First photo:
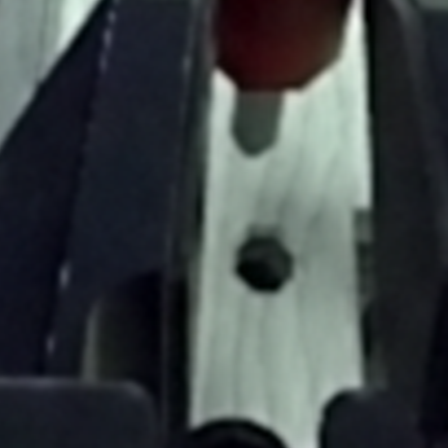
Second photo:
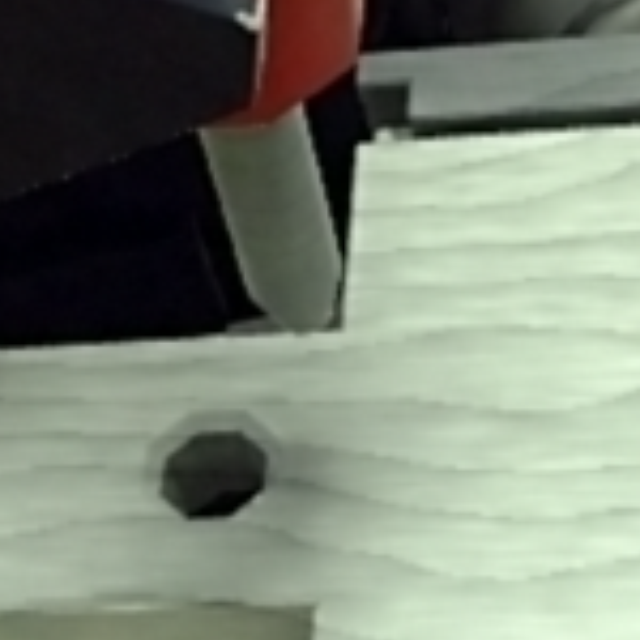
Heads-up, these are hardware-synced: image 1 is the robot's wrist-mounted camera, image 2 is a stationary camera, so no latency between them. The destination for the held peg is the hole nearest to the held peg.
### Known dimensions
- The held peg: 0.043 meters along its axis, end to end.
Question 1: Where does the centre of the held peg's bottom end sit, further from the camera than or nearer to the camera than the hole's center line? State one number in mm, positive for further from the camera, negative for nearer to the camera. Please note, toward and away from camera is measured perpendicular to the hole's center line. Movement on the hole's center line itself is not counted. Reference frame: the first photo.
7.4

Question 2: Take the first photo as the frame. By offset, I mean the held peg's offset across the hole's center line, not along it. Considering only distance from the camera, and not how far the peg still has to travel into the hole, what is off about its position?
It is too far from the camera
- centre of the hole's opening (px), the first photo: (265, 260)
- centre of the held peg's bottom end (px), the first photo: (251, 148)
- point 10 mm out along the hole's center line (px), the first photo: (278, 221)
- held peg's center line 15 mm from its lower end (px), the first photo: (262, 76)
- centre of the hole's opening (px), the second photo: (210, 466)
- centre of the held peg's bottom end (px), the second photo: (305, 319)
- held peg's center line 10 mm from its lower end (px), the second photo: (274, 205)
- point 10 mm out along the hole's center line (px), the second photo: (172, 374)
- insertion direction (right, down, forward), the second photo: [0.12, 0.51, 0.85]
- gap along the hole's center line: 10.7 mm
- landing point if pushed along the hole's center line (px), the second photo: (339, 421)
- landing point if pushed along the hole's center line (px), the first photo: (239, 192)
